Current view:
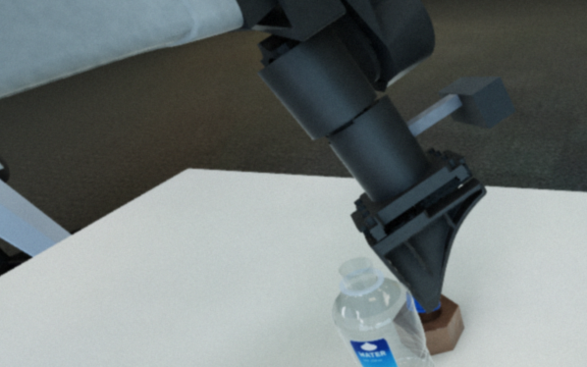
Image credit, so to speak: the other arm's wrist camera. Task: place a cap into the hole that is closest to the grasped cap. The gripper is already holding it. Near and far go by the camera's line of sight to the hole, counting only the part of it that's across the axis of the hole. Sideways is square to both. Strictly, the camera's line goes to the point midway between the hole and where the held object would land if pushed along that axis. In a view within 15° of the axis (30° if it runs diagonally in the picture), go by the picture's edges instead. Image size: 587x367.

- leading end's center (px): (423, 306)
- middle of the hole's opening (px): (425, 312)
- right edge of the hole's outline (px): (441, 307)
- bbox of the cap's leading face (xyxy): [407, 300, 440, 312]
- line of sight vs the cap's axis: 68°
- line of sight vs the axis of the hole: 51°
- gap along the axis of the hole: 13 mm

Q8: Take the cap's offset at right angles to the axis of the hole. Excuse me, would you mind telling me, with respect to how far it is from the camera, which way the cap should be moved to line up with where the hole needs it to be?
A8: Farther from the camera

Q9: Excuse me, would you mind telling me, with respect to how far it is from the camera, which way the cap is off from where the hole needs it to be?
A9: Too near the camera

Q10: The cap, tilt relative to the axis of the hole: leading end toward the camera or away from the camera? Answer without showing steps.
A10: toward

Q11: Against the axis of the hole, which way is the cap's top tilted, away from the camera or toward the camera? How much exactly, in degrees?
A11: away, 15°

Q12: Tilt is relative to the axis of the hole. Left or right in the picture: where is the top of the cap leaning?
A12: Right
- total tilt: 19°
